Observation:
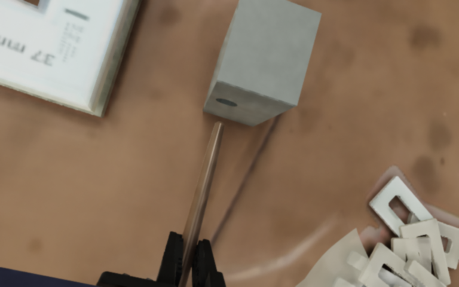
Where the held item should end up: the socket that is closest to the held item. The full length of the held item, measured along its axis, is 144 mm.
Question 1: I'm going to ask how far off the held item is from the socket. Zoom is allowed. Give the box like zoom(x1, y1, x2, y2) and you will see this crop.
zoom(160, 70, 270, 180)
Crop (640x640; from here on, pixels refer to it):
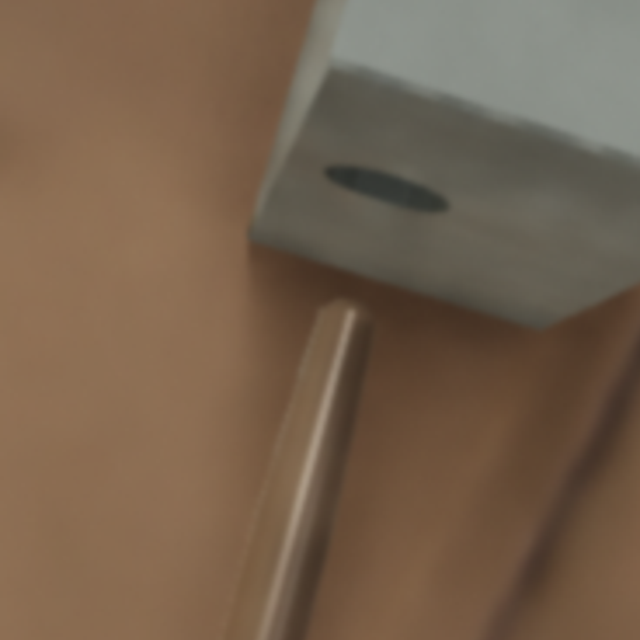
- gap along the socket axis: 12.4 mm

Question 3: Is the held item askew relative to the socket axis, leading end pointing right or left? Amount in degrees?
left, 1°
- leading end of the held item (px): (352, 302)

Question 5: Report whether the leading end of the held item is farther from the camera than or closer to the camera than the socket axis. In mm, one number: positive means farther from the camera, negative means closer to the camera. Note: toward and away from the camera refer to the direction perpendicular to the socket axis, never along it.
-4.4
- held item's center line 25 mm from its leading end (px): (284, 559)
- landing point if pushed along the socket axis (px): (388, 179)
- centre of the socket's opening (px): (389, 189)
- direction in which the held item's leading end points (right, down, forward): [0.25, -0.96, 0.09]

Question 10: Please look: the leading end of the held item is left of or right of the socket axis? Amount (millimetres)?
left, 0.3 mm
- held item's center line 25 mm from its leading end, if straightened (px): (278, 557)
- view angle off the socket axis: 78°
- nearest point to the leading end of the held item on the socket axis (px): (354, 310)

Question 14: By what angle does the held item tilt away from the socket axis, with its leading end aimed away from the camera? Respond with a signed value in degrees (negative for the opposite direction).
0
